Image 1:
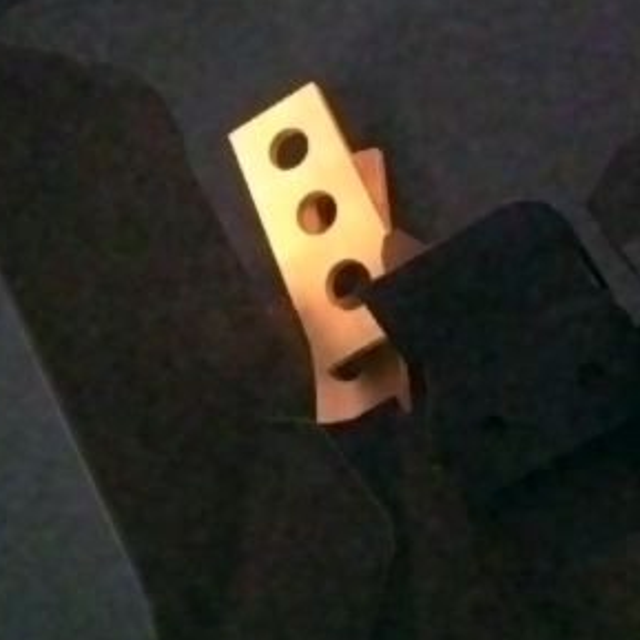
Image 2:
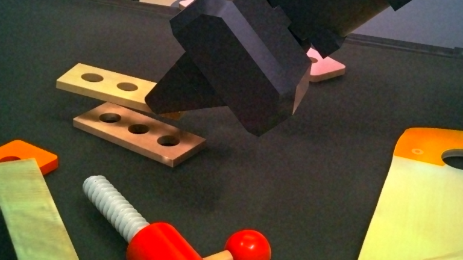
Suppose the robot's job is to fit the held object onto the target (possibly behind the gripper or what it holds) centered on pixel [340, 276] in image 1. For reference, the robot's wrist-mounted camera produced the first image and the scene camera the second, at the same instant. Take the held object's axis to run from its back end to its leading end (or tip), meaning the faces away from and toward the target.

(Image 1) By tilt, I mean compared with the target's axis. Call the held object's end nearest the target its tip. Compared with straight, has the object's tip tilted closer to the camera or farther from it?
Farther from the camera.
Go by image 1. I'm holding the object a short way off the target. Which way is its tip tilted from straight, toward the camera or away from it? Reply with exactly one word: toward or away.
away
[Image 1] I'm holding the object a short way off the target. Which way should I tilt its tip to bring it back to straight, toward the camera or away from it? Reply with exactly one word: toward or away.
toward
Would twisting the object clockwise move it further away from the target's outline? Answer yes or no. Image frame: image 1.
No
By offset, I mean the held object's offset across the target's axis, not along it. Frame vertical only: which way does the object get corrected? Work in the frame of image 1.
Toward the bottom
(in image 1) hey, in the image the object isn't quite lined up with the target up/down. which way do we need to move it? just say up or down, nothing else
down
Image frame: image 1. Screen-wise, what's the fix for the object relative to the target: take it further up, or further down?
Take it further down on the screen.
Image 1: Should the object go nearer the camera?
Yes
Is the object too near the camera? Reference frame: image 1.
No
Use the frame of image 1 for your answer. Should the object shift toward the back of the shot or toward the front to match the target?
Toward the front
